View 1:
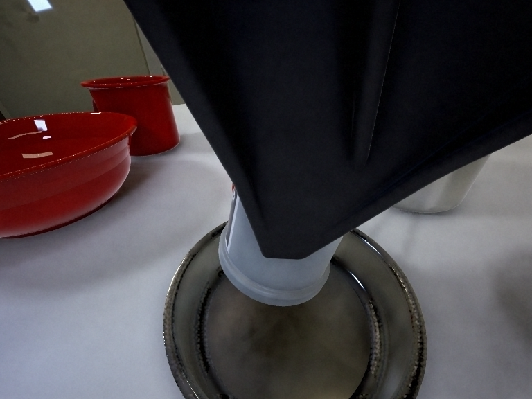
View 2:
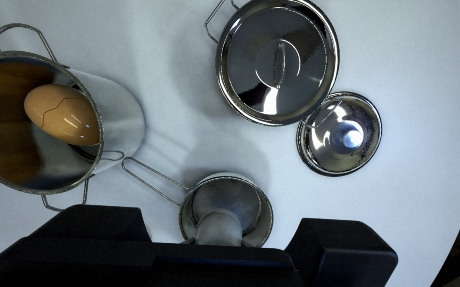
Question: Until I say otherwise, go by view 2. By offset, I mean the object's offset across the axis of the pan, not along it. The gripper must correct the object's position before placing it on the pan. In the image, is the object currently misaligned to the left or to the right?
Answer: To the left
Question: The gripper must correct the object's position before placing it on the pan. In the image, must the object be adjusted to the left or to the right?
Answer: To the right
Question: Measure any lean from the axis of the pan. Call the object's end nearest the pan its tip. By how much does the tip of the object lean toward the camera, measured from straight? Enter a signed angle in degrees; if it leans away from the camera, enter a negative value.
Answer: -13°
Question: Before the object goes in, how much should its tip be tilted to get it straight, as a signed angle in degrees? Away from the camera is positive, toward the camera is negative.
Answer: -13°
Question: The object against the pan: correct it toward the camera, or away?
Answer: toward the camera
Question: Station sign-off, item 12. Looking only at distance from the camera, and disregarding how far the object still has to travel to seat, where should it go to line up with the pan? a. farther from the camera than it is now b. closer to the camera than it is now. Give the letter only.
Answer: b
